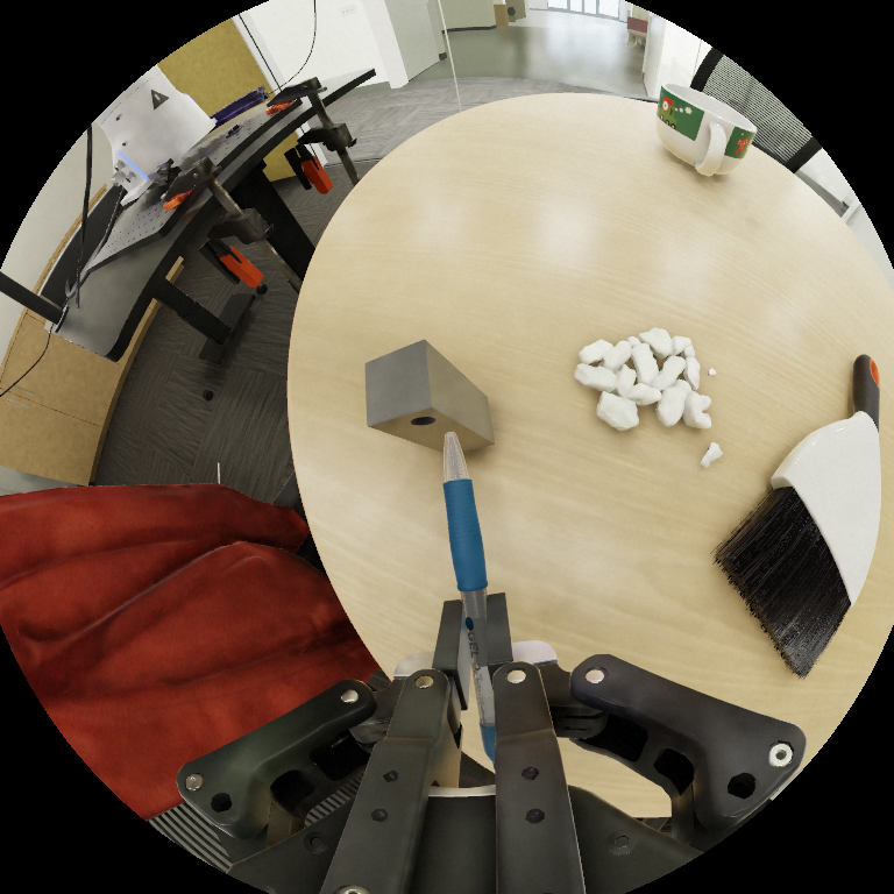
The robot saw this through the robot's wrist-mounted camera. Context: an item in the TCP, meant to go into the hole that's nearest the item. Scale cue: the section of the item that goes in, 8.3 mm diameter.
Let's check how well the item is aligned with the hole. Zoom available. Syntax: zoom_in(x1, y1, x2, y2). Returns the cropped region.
zoom_in(390, 380, 510, 500)
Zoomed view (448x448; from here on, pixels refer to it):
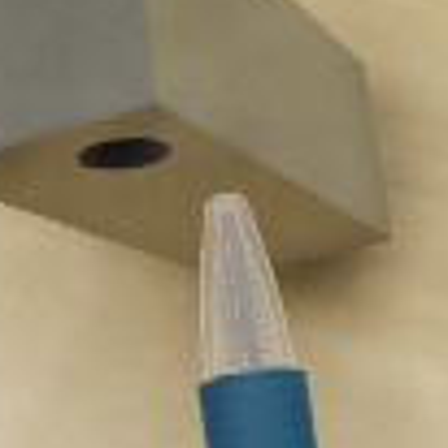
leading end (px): (224, 198)
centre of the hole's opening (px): (124, 154)
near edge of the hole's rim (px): (120, 139)
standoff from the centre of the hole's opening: 4.8 mm
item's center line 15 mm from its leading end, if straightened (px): (243, 344)
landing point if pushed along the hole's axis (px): (218, 153)
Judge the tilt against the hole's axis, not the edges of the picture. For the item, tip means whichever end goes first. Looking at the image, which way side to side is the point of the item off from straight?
Left
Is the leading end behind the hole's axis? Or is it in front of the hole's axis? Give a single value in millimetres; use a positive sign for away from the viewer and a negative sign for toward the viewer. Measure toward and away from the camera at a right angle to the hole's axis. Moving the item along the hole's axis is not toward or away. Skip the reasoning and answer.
+3.1
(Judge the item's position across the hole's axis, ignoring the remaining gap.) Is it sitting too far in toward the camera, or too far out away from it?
Too far out away from it
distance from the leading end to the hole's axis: 9.9 mm
